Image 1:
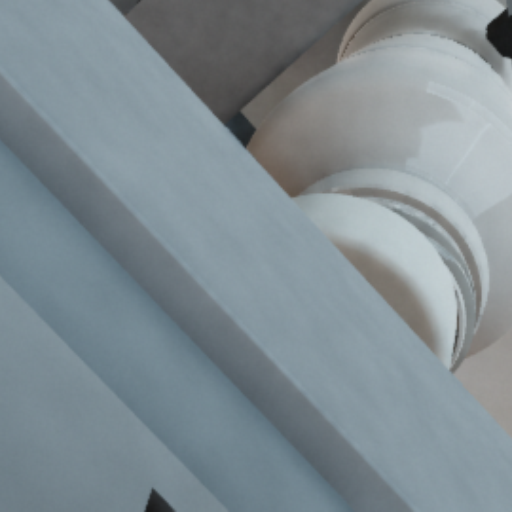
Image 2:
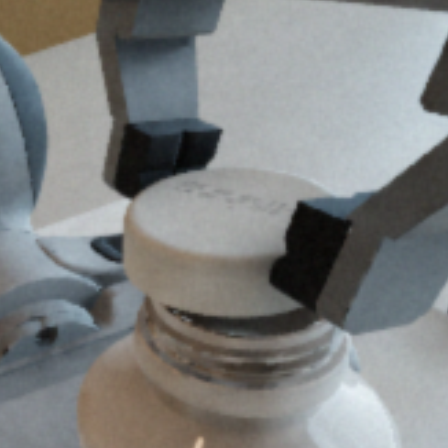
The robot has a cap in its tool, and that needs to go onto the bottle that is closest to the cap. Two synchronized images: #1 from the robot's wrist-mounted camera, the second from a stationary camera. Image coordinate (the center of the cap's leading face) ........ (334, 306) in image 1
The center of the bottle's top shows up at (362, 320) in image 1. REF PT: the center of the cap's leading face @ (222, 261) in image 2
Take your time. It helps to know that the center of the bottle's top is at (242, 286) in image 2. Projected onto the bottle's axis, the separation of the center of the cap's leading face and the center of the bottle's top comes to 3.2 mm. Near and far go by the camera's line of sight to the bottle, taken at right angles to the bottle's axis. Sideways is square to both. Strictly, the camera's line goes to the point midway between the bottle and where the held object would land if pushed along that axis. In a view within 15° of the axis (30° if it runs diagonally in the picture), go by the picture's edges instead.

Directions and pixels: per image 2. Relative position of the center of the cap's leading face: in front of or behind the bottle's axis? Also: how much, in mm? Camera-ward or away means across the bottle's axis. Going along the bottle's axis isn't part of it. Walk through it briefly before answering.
Image 2: leading end at (222, 261), bottle at (242, 286)
Image 1: leading end at (334, 306), bottle at (362, 320)
Let g be the gap along the axis, d the offset away from image 2's camera, and s the offset to the right in image 2
s ≈ -4.1 mm
In image 2 it looks 4.8 mm out along the axis: 0.8 g + 0.6 d + 0.01 s = 4.8
In image 1 it looks -0.9 mm out along the axis: 0.5 g - 0.84 d - 0.19 s = -0.9
Solving: g = 3.1 mm, d = 3.9 mm
Answer: behind, 3.9 mm
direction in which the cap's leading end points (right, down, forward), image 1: [0.18, -0.29, 0.94]
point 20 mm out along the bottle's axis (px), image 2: (255, 200)
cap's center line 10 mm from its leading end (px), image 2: (227, 220)
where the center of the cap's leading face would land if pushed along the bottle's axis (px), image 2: (221, 273)
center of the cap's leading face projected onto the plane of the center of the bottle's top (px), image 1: (338, 297)

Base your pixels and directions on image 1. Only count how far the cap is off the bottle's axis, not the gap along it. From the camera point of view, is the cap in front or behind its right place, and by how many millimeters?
In front, 2.7 mm

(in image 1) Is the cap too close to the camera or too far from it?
Too close
